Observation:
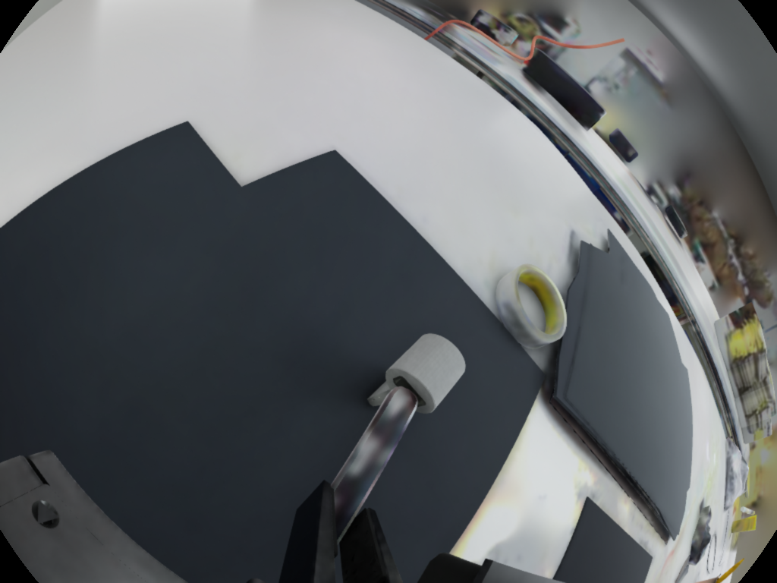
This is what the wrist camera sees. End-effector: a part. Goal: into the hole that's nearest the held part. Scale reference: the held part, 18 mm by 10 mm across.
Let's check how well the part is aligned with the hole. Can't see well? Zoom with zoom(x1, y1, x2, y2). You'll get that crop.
zoom(300, 360, 450, 510)
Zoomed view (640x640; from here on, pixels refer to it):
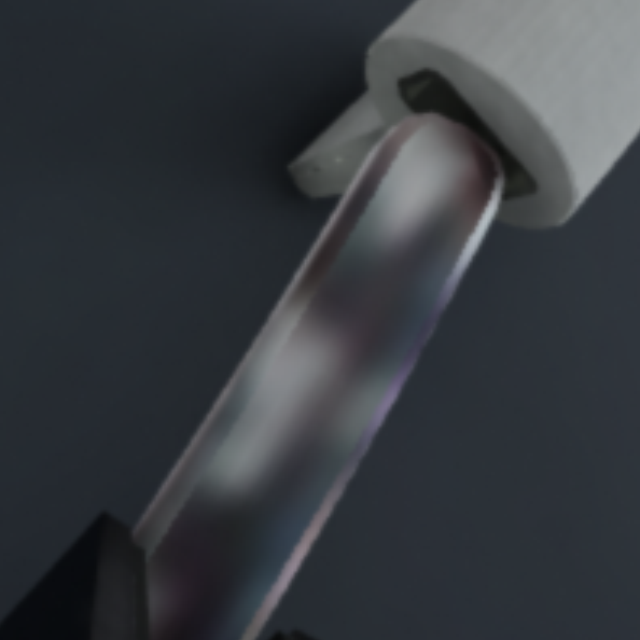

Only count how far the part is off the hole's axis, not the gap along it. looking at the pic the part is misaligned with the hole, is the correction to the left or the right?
to the right

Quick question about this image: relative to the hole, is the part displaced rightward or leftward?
It's displaced leftward.

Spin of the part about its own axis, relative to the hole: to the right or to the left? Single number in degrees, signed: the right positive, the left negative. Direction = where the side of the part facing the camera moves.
-9

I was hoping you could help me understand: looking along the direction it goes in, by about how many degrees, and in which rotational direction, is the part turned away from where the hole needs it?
9° counterclockwise

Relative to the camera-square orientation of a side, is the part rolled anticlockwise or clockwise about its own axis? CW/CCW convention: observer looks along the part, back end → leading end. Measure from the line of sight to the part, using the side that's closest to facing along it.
Clockwise

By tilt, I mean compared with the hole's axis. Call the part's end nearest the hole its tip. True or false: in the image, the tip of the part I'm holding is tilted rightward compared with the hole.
False

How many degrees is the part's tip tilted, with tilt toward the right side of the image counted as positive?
-13°
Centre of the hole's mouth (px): [465, 136]
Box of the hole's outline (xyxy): [407, 78, 526, 191]
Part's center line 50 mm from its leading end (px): [281, 441]
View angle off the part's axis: 63 degrees
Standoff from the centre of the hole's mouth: 1.0 mm
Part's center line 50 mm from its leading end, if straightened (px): [209, 389]
